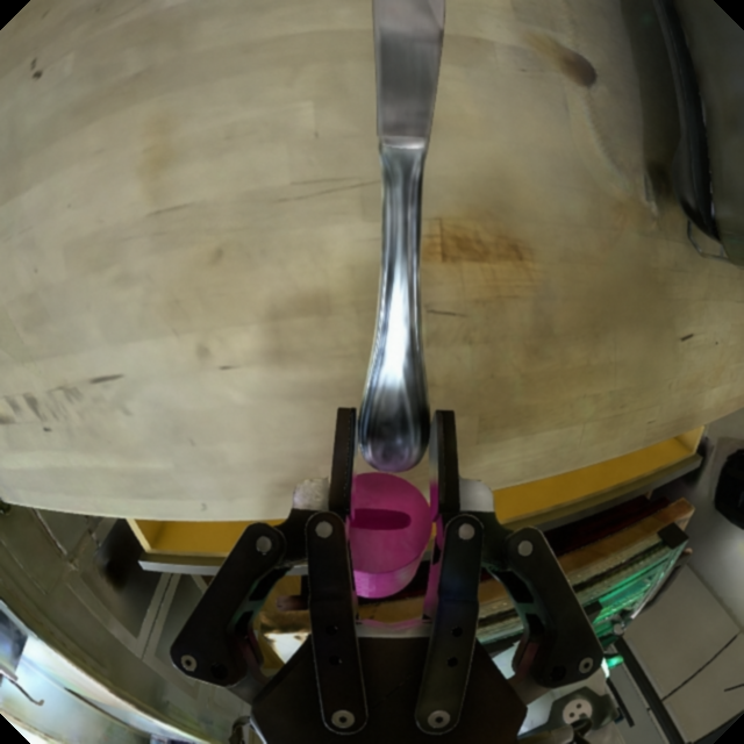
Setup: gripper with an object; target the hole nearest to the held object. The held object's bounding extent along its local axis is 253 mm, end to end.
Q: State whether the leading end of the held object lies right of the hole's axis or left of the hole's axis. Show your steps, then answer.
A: Leading end at (391, 470), hole at (375, 519)
Gap along the axis ≈ 21.4 mm
Pushed straight in, it lands at (389, 494)
Its miss has a component of 12.3 px right
Scale that way ≈ 2.17 px/mm
Offset = 12.3 / 2.17 = 5.7 mm
Final answer: right

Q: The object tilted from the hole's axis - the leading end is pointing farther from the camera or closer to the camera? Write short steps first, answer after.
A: If it were straight, the object would be seen about 33° from end-on
It's seen about 46° from end-on
Its tail end leans 46 - 33 = 13° farther from the camera, so its leading end points closer to the camera
Final answer: closer

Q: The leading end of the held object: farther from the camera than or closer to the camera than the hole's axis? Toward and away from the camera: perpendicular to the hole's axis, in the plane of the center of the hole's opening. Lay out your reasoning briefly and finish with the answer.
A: Leading end at (391, 470), hole at (375, 519)
Gap along the axis ≈ 21.4 mm
Pushed straight in, it lands at (389, 494)
Its miss has a component of 25.4 px farther from the camera
Scale that way ≈ 1.89 px/mm
Offset = 25.4 / 1.89 = 13.4 mm
Final answer: farther
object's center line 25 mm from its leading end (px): (394, 423)
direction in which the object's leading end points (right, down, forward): [-0.01, 0.89, 0.46]
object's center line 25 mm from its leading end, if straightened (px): (395, 434)
